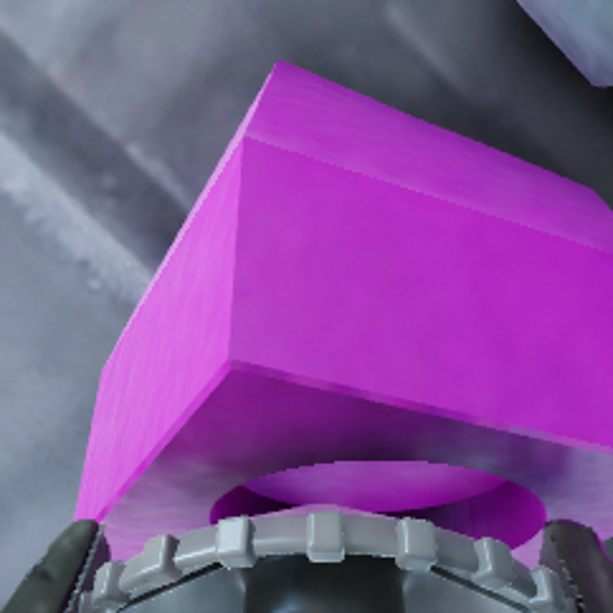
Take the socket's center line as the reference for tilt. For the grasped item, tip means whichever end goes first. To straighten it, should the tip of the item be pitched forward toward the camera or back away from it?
The tip should be pitched forward toward the camera.
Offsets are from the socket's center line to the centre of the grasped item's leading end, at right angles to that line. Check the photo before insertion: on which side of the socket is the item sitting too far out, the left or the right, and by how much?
The left, 6.6 mm
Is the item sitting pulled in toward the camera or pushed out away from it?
Pulled in toward the camera, 9.5 mm.
